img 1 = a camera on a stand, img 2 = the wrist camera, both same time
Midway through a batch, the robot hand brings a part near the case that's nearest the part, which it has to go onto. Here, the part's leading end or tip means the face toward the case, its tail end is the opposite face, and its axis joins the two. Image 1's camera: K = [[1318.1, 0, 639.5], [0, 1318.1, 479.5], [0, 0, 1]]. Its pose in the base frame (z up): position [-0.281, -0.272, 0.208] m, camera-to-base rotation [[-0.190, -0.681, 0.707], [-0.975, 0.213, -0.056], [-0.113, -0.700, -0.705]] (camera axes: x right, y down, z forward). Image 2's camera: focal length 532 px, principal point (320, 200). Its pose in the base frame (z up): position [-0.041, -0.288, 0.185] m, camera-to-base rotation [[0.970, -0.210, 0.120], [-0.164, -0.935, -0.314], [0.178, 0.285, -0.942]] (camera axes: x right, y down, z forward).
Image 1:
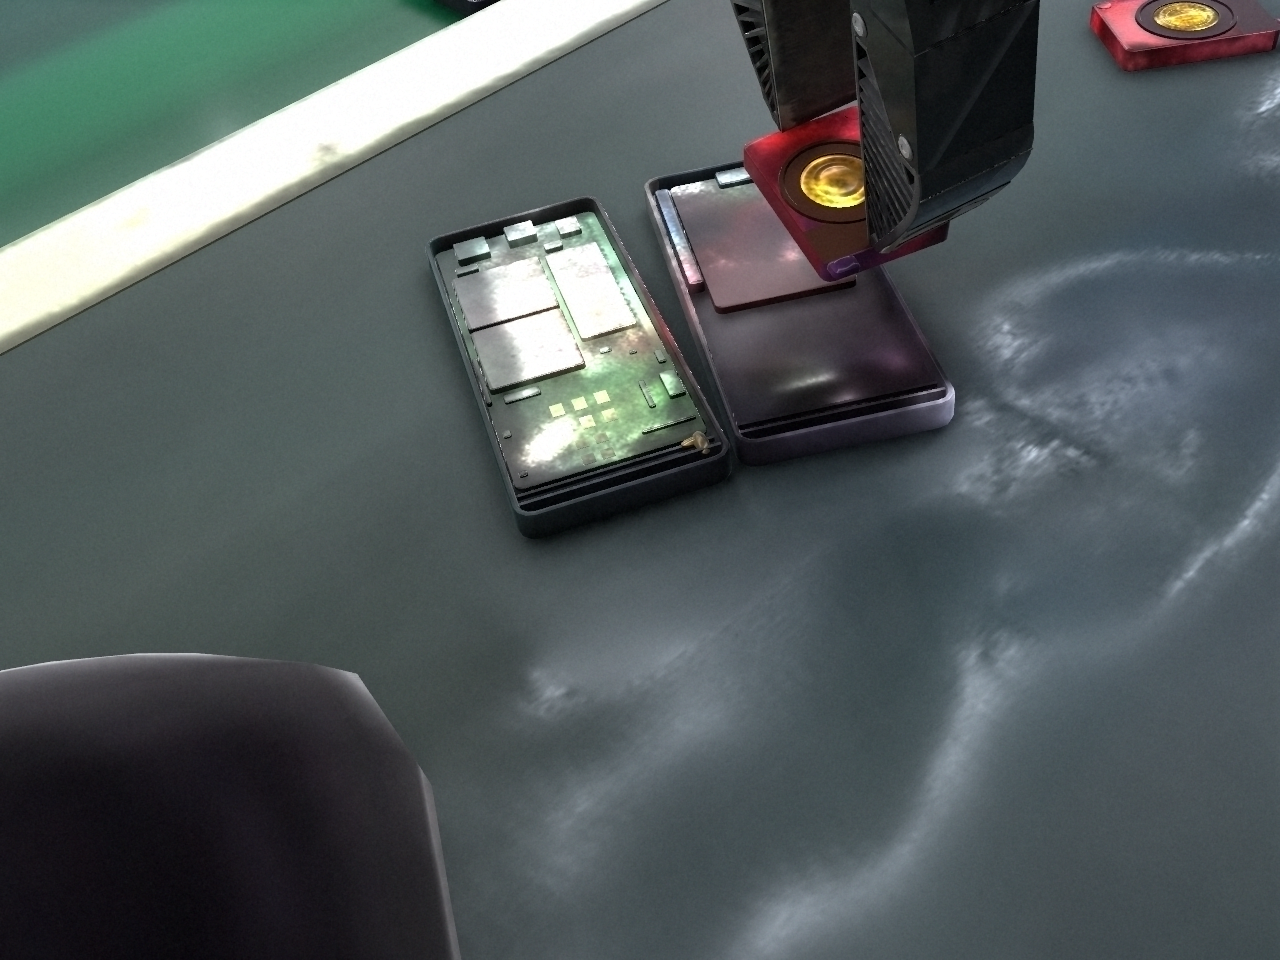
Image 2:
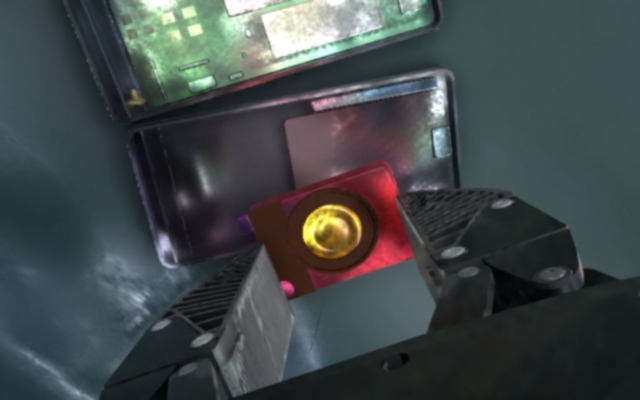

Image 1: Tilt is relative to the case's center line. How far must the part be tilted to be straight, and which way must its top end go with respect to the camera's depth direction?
9.3 degrees, top end away from the camera
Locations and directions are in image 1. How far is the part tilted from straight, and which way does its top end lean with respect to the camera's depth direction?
9.3 degrees, top end toward the camera
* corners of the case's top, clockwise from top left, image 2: (120, 129), (454, 65), (466, 204), (162, 272)
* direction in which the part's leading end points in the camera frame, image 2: [-0.02, -0.30, 0.95]
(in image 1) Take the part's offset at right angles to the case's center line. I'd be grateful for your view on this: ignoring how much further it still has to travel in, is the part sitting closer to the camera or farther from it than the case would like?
farther
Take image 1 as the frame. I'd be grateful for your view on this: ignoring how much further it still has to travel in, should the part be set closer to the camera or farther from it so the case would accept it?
closer
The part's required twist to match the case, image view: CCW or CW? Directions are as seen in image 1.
CW
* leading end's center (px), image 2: (332, 227)
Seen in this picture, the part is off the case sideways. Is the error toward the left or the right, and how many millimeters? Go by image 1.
Toward the right, 15.2 mm
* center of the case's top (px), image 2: (307, 169)
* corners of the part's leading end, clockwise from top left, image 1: (740, 164), (858, 123), (951, 240), (825, 287)
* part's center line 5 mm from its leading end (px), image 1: (843, 185)
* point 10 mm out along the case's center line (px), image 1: (780, 243)
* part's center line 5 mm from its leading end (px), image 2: (333, 233)
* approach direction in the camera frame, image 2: [-0.18, -0.28, 0.94]
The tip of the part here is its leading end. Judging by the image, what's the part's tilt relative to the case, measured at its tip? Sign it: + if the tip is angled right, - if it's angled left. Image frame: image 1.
-1.7°
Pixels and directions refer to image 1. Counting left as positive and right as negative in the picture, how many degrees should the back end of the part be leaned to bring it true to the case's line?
1.7°
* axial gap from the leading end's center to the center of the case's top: 1.62 cm
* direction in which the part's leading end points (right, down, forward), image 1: [0.09, 0.58, 0.81]
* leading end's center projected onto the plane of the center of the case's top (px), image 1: (842, 255)
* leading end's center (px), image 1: (842, 201)
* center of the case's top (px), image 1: (782, 276)
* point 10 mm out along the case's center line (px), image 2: (312, 176)
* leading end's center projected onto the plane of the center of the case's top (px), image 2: (323, 212)
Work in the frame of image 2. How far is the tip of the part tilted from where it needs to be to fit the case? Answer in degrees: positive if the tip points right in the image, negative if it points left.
+9.4°
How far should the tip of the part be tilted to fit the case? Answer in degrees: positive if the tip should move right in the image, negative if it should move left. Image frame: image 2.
-9.4°
